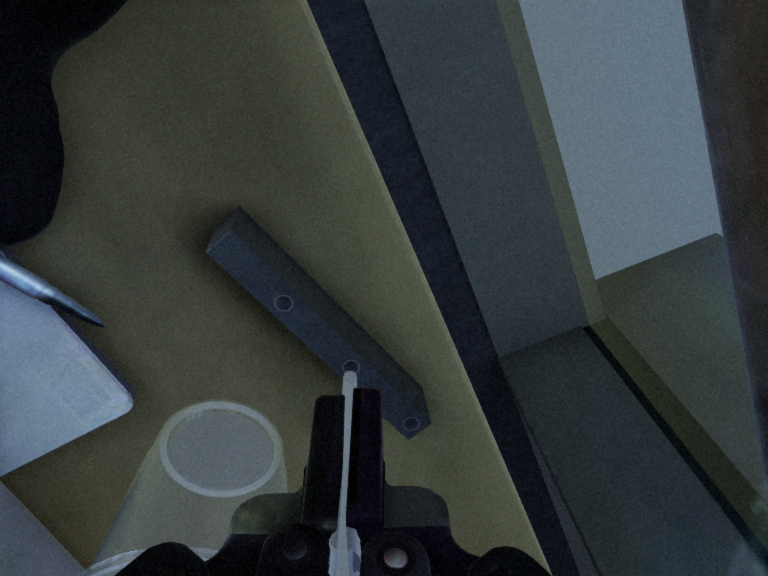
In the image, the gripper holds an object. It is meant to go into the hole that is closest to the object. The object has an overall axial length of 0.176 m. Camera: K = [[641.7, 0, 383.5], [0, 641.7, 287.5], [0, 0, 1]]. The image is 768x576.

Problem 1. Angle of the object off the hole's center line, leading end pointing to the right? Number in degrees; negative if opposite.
1
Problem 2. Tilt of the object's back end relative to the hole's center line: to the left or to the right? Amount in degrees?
Left, 1°
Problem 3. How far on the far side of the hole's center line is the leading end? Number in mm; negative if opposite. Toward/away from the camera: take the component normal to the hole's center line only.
4
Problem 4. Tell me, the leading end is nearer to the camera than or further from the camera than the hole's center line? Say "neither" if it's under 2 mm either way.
Further
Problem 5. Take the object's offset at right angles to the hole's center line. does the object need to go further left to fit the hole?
no
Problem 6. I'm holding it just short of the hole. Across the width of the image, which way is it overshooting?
To the left.
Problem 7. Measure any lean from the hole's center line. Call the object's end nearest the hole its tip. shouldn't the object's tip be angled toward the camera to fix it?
yes
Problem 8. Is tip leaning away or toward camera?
away
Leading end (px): (350, 377)
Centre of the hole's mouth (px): (351, 367)
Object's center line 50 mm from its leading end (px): (349, 402)
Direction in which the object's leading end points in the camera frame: [-0.05, -0.04, 1.00]
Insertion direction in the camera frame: [-0.09, -0.43, 0.90]
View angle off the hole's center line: 33°
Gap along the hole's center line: 2 mm
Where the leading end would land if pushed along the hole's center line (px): (349, 374)
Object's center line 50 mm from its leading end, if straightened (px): (355, 451)
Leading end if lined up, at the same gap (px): (351, 370)
